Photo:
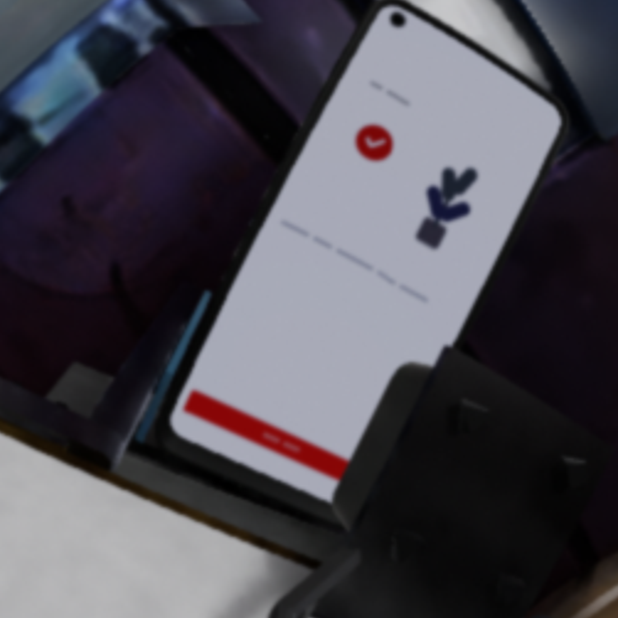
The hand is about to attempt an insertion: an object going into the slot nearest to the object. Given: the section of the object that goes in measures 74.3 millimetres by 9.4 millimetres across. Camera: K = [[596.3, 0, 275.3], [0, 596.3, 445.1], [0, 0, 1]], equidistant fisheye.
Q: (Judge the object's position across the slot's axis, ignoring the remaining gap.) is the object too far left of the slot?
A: no
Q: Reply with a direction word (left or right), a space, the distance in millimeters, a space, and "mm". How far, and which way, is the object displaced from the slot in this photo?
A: right 19.5 mm
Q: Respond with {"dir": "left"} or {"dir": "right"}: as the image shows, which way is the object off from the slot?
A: {"dir": "right"}
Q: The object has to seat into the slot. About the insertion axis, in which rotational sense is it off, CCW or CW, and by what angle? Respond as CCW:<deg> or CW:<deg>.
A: CW:4.5
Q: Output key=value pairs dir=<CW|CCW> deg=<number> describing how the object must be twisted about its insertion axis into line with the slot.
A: dir=CCW deg=4.5
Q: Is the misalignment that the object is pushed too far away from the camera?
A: No
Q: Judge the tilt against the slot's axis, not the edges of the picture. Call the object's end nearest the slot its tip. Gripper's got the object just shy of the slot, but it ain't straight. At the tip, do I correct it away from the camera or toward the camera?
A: Away
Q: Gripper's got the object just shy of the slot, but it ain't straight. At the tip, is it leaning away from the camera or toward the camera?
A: Toward
